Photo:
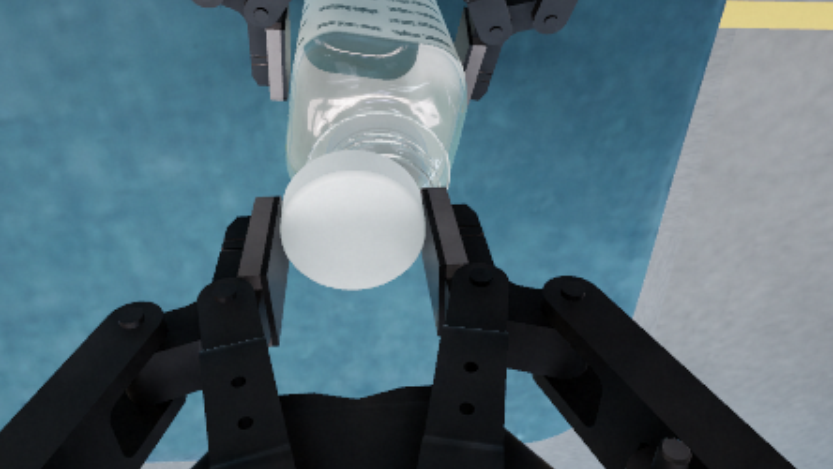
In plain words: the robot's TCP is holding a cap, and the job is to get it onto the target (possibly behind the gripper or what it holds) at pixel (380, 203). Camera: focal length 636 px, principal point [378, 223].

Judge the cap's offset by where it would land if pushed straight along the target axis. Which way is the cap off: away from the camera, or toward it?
toward
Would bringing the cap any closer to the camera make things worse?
Yes
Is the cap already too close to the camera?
Yes
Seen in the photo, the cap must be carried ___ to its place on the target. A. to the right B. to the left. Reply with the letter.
A
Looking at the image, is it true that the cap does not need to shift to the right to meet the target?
No
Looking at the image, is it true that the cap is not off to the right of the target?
Yes
